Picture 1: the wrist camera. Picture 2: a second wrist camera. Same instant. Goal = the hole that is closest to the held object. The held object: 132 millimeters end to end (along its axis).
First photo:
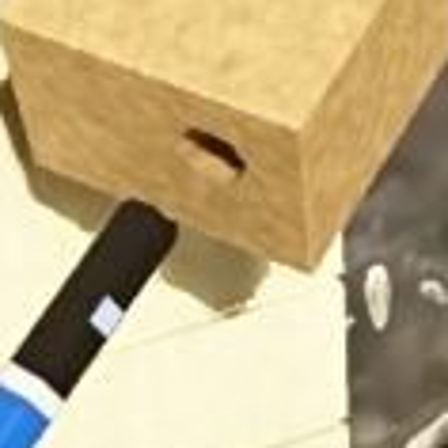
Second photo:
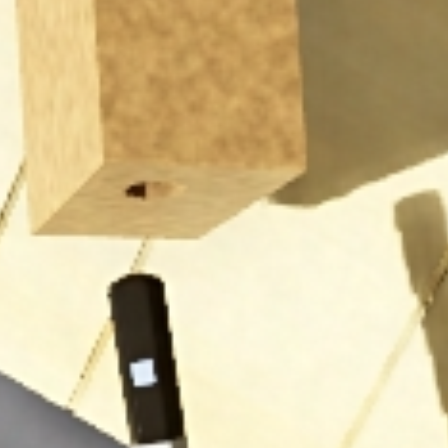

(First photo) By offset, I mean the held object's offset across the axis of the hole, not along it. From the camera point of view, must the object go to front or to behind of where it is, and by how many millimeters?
To behind, 3.4 mm
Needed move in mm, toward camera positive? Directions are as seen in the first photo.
-3.4 mm
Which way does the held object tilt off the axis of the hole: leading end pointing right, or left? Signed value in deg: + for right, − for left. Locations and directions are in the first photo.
0
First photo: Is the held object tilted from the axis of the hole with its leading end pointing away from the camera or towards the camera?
towards
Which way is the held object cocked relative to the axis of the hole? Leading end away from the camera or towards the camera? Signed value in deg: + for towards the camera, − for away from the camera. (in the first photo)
7
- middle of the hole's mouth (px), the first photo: (211, 155)
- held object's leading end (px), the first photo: (154, 211)
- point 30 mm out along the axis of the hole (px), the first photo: (70, 363)
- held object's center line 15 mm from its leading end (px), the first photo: (76, 322)
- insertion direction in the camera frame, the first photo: [0.54, -0.73, 0.43]
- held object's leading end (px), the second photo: (133, 274)
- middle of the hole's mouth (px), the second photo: (154, 190)
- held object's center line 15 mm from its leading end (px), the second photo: (149, 383)
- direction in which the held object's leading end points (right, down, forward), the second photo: [-0.15, -0.99, -0.07]
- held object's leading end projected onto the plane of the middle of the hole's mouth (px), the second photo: (128, 189)
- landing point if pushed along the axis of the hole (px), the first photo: (206, 134)
